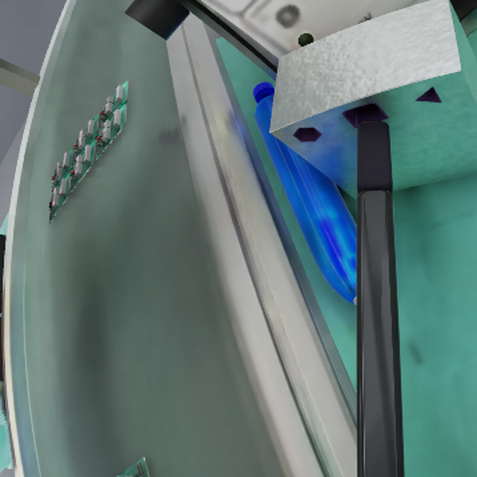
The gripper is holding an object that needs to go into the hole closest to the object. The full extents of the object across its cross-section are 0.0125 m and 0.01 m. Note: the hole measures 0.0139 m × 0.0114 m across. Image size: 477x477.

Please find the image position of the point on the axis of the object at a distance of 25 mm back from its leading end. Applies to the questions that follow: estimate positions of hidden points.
(374, 170)

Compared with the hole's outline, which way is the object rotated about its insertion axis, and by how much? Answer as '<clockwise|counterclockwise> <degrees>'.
clockwise 25.4

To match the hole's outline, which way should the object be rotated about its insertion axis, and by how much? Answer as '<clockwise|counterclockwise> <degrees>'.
counterclockwise 25.4

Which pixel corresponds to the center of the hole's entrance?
(364, 115)

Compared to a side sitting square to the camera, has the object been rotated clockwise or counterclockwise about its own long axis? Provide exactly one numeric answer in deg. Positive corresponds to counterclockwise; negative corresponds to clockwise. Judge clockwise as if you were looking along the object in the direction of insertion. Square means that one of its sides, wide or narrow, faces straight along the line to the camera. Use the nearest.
0.2

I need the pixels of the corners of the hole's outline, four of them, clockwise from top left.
(342, 112), (374, 102), (386, 118), (356, 127)

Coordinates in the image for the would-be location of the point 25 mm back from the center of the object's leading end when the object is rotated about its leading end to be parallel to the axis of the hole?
(374, 180)

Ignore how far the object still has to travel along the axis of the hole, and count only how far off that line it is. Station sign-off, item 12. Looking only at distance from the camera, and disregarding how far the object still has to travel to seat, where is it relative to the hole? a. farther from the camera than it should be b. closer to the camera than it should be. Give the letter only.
a

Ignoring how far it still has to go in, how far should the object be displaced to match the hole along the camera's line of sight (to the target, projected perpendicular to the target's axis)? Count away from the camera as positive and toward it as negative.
-5 mm

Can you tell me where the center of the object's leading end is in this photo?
(373, 129)

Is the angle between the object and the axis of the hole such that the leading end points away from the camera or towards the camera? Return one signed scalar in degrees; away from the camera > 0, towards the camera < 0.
14.3

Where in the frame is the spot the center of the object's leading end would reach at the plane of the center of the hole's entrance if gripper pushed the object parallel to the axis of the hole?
(373, 122)

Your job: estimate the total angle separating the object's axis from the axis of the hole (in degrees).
14.3
